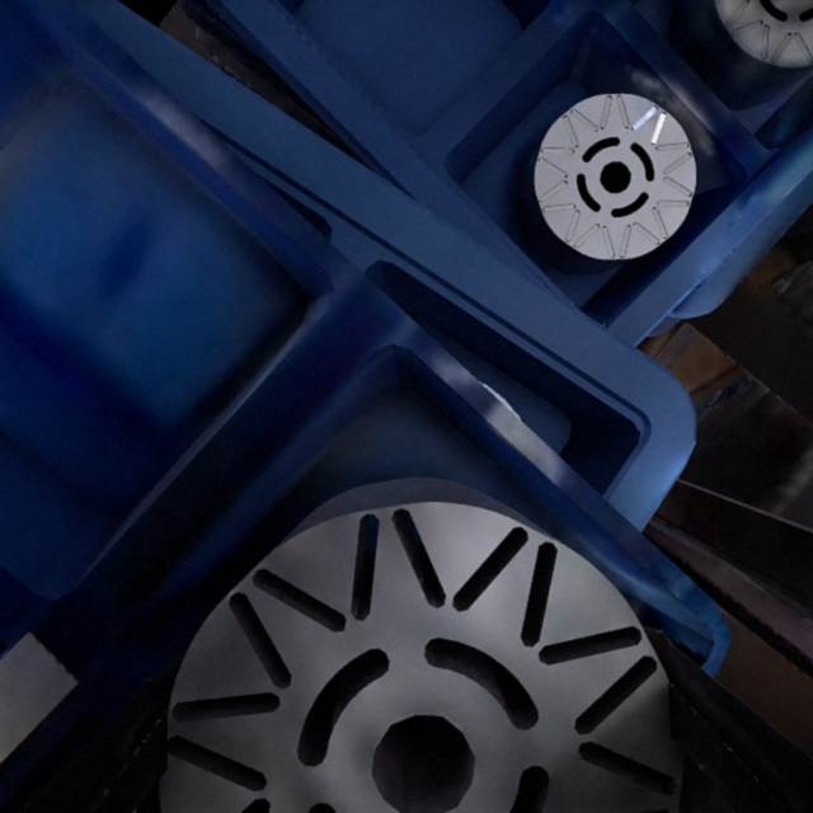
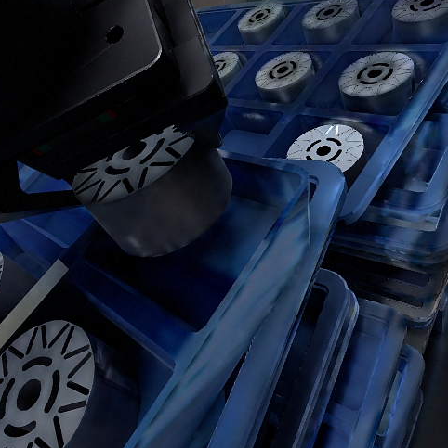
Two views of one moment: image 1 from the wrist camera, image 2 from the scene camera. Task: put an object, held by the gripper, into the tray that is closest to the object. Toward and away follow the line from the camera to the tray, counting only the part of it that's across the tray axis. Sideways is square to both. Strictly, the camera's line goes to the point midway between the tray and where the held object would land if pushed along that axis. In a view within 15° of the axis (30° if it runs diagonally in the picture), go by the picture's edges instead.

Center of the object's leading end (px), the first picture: [414, 650]
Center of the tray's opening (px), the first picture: [417, 645]
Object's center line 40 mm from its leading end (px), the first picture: [423, 763]
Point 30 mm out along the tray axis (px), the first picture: [424, 729]
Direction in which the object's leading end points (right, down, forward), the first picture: [-0.02, 0.04, 1.00]
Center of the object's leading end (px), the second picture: [172, 204]
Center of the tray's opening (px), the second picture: [181, 220]
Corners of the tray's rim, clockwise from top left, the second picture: [172, 145], [307, 175], [197, 338], [77, 257]
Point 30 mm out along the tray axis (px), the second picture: [156, 187]
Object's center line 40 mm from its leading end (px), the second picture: [134, 151]
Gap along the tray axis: 10.2 mm
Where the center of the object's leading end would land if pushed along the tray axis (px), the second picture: [180, 215]
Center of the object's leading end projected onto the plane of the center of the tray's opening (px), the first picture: [412, 628]

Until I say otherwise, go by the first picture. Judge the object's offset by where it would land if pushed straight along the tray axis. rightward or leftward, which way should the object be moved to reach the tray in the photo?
rightward

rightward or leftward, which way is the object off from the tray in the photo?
leftward

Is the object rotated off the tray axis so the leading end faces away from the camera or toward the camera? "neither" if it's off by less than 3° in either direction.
Away

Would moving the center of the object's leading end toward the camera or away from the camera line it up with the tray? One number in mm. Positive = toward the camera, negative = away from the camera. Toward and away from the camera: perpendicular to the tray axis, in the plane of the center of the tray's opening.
-4.3

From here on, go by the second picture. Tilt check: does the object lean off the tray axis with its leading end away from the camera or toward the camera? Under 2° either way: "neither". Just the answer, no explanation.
Toward

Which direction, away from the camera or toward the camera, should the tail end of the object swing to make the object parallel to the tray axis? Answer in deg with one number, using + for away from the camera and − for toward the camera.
-6
